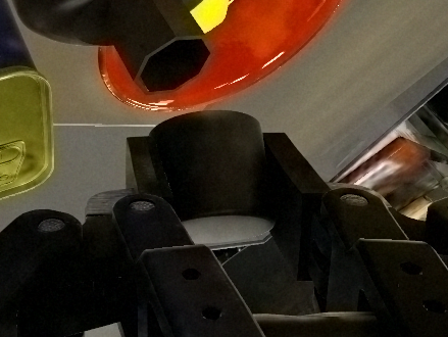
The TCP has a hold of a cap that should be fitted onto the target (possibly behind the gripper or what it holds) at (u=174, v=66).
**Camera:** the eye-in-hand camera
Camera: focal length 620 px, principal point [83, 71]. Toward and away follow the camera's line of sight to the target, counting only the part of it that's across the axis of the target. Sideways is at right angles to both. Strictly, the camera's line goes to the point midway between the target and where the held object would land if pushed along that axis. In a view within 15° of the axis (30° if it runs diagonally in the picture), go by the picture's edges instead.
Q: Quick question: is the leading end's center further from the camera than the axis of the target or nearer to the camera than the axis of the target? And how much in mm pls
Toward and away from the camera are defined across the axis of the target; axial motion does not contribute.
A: Further, 5 mm

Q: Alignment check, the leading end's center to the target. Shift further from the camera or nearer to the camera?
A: Nearer
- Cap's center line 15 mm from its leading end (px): [210, 186]

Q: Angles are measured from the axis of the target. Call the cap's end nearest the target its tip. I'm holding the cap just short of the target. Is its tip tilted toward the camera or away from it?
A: Toward the camera.

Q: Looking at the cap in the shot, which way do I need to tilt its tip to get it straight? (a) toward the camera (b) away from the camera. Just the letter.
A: b
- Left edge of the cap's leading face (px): [149, 142]
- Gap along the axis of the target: 20 mm
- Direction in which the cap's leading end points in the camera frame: [-0.02, -0.88, 0.48]
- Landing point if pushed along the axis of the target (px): [171, 79]
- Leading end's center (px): [203, 132]

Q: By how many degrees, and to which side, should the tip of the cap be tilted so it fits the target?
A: 22° to the left

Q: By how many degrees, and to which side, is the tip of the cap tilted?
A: 22° to the right
